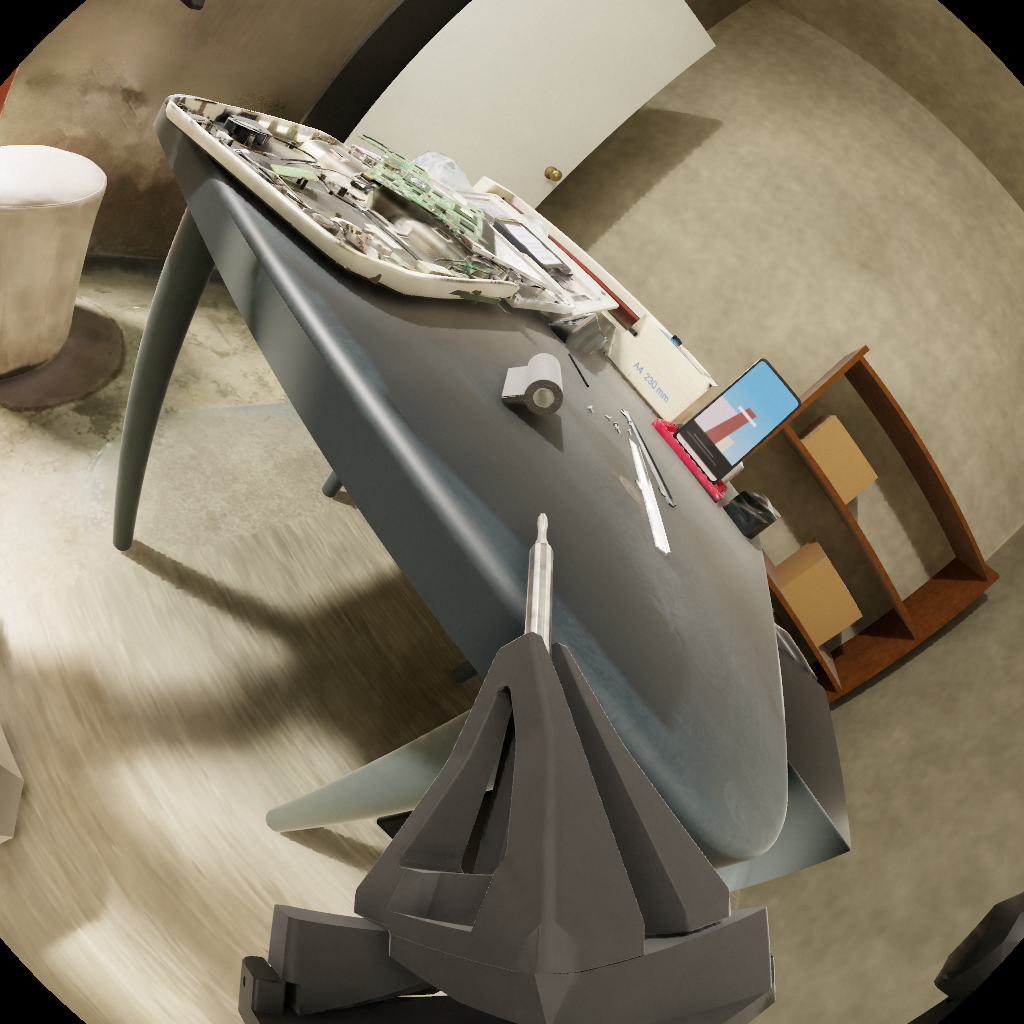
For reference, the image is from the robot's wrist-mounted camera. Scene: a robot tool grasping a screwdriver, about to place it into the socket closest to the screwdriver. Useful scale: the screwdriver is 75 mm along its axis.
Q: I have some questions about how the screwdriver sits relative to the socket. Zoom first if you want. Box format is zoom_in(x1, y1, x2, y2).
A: zoom_in(450, 360, 740, 650)
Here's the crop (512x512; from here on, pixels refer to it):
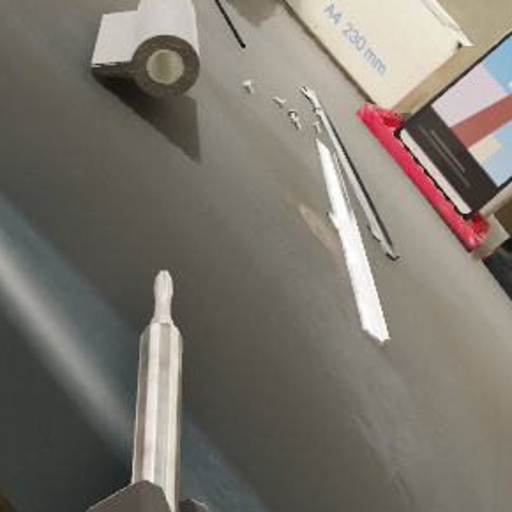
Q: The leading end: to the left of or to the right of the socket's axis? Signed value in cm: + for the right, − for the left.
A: 0.03
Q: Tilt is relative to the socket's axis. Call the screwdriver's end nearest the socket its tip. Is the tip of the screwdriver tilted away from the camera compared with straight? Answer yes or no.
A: no
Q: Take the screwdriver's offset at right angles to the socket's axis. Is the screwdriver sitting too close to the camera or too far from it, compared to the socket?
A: Too far
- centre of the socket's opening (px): [165, 66]
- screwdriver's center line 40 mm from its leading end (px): [156, 466]
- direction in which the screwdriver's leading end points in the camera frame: [0.07, -0.74, 0.67]
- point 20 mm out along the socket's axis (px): [165, 95]
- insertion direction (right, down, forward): [0.07, -0.57, 0.82]
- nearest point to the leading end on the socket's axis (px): [162, 242]
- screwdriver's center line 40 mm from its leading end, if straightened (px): [160, 432]
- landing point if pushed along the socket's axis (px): [166, 88]
